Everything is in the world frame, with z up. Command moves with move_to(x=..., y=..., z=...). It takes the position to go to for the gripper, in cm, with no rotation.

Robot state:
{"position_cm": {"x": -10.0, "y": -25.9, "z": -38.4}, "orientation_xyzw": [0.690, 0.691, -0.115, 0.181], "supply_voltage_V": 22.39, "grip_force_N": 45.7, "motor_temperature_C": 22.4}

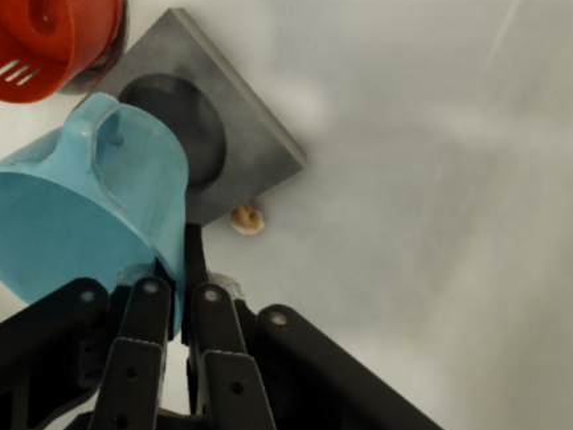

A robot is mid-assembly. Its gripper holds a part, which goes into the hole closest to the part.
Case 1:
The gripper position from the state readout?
{"x": -10.0, "y": -25.9, "z": -38.4}
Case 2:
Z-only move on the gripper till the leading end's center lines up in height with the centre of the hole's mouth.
move_to(x=-10.0, y=-25.9, z=-40.4)
